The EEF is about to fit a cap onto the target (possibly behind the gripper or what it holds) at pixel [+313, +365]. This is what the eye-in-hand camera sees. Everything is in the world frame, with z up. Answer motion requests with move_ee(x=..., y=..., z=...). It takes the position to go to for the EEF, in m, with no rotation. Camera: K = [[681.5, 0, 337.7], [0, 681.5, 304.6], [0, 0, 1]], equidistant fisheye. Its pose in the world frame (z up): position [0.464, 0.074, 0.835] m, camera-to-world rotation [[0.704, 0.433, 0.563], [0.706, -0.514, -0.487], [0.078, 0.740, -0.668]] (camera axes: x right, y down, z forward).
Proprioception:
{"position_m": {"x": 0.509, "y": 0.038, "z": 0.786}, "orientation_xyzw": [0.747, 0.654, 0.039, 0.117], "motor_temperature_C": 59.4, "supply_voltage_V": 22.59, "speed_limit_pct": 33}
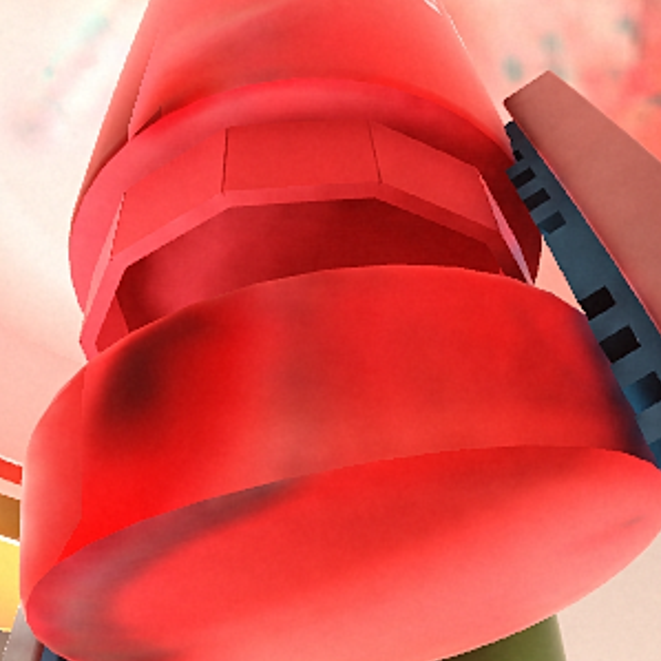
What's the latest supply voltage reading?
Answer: 22.59 V
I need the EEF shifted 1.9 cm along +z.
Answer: move_ee(x=0.509, y=0.038, z=0.805)
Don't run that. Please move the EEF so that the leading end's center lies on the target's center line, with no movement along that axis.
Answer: move_ee(x=0.509, y=0.037, z=0.786)
